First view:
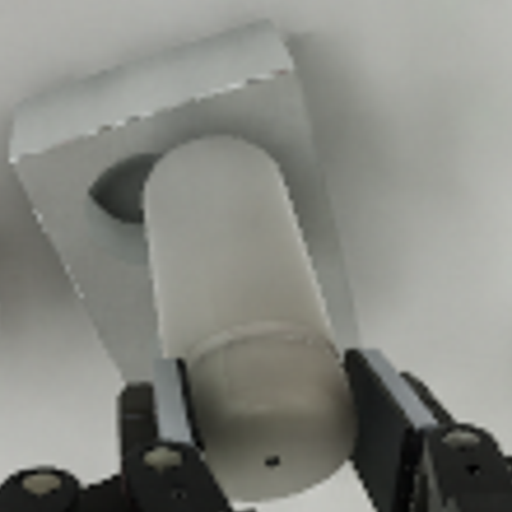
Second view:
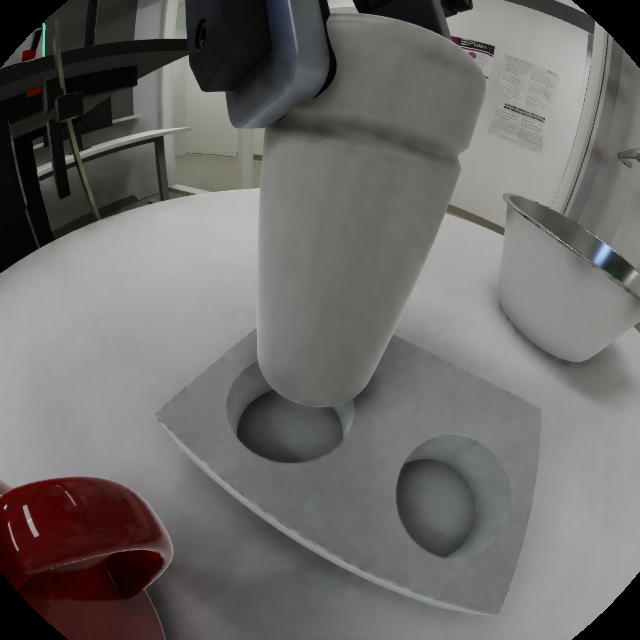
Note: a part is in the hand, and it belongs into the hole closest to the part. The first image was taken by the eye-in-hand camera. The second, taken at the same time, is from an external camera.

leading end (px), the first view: (211, 189)
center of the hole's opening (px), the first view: (153, 212)
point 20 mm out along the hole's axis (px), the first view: (159, 257)
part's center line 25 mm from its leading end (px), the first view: (226, 252)
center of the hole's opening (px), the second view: (290, 402)
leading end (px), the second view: (315, 359)
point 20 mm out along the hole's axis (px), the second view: (291, 358)
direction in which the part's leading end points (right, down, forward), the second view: [-0.15, 0.71, 0.69]
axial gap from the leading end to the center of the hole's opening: 1.7 mm
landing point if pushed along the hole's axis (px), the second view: (314, 362)
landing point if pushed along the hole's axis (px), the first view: (210, 186)

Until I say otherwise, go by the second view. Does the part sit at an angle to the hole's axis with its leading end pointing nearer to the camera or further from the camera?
further

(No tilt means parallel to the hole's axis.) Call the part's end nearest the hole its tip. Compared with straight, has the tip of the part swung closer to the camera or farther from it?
farther

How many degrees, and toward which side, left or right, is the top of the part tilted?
3 degrees, right

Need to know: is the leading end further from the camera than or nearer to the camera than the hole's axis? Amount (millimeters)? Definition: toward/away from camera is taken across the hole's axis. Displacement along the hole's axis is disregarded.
further, 15.7 mm

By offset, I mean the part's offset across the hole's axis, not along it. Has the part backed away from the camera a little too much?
Yes

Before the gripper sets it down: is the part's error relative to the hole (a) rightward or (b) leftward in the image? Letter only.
a
